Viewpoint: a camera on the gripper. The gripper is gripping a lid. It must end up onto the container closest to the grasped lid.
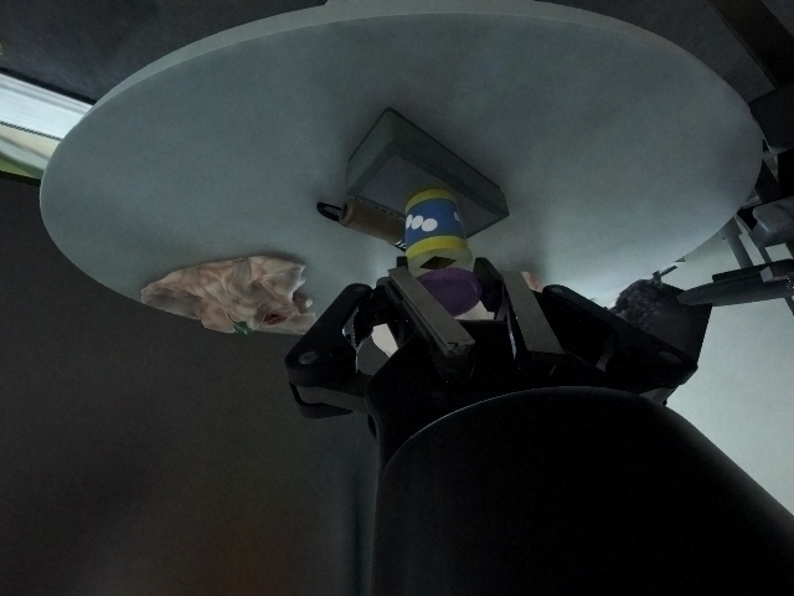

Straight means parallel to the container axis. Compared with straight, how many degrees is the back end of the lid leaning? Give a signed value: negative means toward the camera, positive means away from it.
-19°
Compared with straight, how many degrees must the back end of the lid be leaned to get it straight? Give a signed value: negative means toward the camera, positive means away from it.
+19°
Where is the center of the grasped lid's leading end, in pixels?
(441, 293)
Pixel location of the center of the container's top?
(437, 264)
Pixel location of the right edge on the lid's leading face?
(481, 286)
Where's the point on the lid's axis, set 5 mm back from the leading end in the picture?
(442, 299)
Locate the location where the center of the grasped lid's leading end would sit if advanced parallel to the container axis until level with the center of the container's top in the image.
(438, 263)
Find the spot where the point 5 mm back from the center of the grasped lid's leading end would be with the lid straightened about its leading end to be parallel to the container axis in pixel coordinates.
(442, 300)
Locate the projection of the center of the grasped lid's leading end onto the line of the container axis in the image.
(441, 294)
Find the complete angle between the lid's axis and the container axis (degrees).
19 degrees
